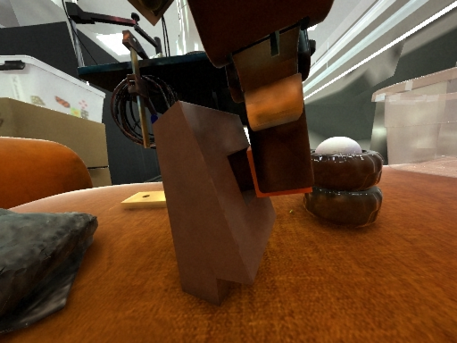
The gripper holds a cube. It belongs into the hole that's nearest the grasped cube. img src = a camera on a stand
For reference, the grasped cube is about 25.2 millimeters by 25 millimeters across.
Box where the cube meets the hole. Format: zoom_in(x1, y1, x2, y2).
zoom_in(180, 100, 320, 240)
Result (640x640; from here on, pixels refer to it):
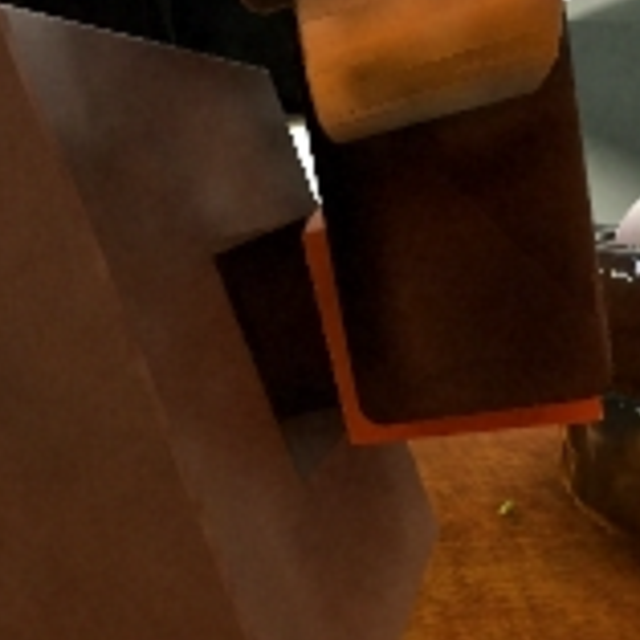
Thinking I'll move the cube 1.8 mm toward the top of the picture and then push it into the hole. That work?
Not yet. That move goes the wrong way. Tilt the cube's back end 8 degrees toward the top of the picture and 13 degrees nearer to the camera, pivoting on its leading end. Roll it 10 degrees clockwise, as seen from its back end. Move the cube 1.8 mm toward the bottom of the picture. Then push it straight in.
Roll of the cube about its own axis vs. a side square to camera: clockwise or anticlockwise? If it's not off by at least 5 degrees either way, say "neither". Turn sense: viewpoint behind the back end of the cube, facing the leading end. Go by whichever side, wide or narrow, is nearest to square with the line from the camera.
anticlockwise
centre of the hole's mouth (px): (303, 332)
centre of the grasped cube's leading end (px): (337, 306)
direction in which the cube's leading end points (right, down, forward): [-0.93, 0.16, 0.33]
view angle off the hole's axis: 65 degrees
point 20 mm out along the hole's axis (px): (455, 285)
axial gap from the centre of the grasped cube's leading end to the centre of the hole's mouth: 5.8 mm
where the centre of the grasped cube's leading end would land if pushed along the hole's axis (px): (297, 319)
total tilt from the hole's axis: 16 degrees
